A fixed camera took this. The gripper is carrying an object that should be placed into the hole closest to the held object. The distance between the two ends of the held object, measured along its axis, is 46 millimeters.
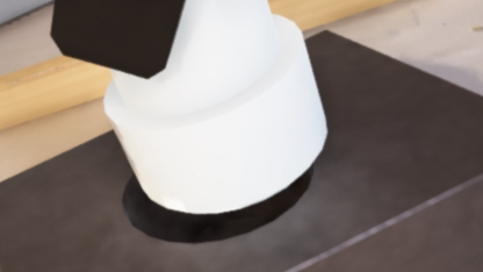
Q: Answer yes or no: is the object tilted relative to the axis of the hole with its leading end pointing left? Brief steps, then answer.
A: Leading end at (231, 155)
20 mm back along its center line: (199, 68)
If it were straight, that would be at (207, 64)
The difference has a component of 9.4 px left
At about 5.66 px/mm, that's 9.4 / 5.66 = 1.7 mm
Its top leans asin(1.7 / 20) = 5° that way, so its leading end points right
Answer: no
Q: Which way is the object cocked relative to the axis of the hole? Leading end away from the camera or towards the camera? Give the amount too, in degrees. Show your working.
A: If it were straight, the object would be seen about 58° from end-on
It's seen about 56° from end-on
Its top leans 58 - 56 = 2° towards the camera, so its leading end points away from the camera
Answer: away, 2 degrees
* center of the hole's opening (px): (213, 179)
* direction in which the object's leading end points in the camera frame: [0.40, 0.72, 0.57]
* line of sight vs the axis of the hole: 57 degrees
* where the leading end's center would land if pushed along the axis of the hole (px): (236, 175)
